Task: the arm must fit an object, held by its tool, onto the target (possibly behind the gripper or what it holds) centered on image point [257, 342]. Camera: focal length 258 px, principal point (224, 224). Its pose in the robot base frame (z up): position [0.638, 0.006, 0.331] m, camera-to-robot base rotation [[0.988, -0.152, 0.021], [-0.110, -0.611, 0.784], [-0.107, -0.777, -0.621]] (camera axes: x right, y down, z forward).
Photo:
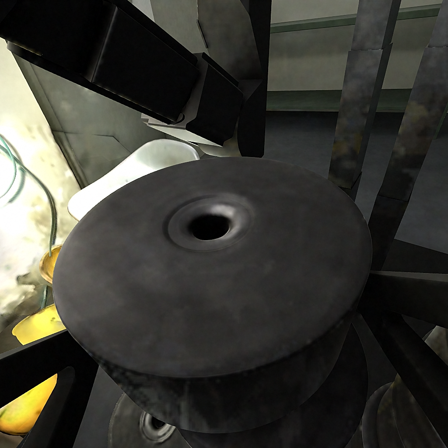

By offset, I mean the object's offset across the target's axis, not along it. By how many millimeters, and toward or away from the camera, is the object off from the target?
7.0 mm away from the camera.
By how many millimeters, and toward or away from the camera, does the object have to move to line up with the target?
7.0 mm toward the camera.
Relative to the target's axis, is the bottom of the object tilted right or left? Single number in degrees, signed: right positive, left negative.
0
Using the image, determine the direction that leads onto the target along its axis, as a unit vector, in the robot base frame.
[0.00, 0.00, -1.00]
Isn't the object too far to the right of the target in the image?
No
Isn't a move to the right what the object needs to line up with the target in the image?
Yes
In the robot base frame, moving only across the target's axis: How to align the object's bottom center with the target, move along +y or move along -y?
-y
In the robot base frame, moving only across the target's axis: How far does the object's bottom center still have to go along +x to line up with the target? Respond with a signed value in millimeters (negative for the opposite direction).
13.0
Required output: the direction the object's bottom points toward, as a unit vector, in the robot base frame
[0.00, 0.00, -1.00]
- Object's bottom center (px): (222, 292)
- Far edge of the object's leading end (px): (217, 222)
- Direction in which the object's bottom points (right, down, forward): [0.11, 0.77, 0.62]
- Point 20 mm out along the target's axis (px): (256, 319)
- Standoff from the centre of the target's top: 32.7 mm
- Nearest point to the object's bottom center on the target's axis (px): (255, 302)
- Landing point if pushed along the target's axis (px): (229, 331)
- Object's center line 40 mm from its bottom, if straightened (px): (209, 219)
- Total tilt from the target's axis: 0°
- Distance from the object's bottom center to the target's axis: 15.1 mm
